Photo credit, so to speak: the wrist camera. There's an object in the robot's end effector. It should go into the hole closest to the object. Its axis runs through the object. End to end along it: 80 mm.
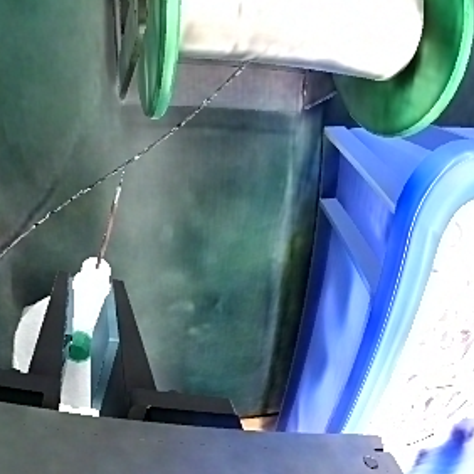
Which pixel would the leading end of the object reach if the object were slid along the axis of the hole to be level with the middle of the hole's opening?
(71, 347)

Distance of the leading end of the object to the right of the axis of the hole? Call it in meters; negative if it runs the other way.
-0.0027

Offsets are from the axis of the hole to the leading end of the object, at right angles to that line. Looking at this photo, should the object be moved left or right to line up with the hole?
It should be moved right.

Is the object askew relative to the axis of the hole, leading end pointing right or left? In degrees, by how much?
0.8° right

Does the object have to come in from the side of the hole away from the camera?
No

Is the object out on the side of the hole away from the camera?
No

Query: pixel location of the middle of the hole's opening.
(78, 346)

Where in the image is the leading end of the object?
(81, 319)
